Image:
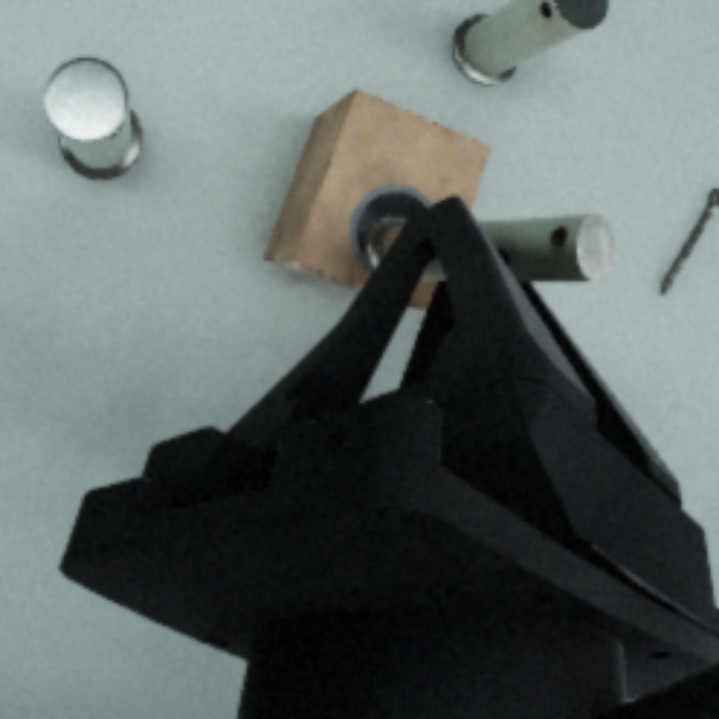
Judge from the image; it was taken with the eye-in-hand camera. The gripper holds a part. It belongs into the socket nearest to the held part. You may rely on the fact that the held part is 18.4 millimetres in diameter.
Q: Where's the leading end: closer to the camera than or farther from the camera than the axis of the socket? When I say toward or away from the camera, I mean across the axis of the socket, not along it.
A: Closer

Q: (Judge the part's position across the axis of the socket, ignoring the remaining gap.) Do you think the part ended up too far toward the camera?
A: Yes

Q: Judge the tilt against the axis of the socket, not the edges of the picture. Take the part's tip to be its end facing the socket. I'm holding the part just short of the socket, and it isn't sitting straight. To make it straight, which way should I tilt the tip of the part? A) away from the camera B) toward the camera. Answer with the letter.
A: A

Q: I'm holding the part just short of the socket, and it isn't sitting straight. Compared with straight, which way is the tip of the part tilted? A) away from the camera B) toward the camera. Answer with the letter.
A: B

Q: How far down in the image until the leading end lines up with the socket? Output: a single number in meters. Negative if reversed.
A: -0.0050
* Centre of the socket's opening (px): (396, 232)
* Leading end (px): (391, 252)
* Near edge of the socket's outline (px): (356, 233)
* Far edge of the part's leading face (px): (418, 251)
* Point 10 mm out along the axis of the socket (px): (409, 231)
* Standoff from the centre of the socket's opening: 0.0035 m
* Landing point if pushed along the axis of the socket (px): (386, 252)
